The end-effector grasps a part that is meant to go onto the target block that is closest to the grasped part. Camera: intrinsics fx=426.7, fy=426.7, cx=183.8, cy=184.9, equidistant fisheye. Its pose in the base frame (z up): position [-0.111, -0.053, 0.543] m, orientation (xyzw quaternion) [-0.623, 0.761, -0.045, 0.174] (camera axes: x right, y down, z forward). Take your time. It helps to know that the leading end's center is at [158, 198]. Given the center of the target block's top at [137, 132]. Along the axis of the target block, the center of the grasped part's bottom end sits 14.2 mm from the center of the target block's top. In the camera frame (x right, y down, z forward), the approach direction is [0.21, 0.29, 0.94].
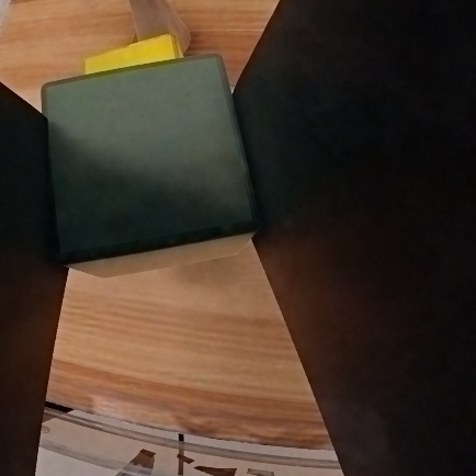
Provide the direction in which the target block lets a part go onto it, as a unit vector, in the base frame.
[0.00, 0.00, -1.00]
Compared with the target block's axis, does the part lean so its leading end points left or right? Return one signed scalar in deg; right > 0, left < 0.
-11
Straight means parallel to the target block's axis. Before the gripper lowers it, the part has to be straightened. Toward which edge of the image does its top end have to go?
Left
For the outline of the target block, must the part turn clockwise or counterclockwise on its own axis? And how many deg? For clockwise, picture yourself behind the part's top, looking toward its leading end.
0°
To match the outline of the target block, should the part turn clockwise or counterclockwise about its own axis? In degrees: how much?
0°
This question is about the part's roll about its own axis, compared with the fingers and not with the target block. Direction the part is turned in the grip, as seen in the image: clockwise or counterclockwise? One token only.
counterclockwise
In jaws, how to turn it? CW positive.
+2°
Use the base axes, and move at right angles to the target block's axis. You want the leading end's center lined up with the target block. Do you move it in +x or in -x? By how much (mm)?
23 mm +x
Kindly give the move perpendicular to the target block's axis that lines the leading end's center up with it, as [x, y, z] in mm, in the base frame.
[23.5, 6.1, 0.0]
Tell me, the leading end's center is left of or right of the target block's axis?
right
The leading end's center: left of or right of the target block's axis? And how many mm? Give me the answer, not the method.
10 mm right
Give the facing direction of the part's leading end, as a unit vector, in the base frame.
[0.06, 0.19, -0.98]
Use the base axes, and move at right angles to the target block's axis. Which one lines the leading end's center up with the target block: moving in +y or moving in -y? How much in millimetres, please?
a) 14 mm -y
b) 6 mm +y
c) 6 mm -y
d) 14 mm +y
b
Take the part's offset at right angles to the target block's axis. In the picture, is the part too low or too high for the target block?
It's too low in the picture.
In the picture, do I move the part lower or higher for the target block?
Move it higher in the picture.
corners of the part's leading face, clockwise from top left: [82, 146], [213, 123], [241, 254], [99, 279]
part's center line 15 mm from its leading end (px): [151, 178]
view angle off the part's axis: 14°
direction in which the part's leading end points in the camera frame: [0.01, 0.27, 0.96]
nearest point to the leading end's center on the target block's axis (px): [118, 108]
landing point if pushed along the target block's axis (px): [173, 213]
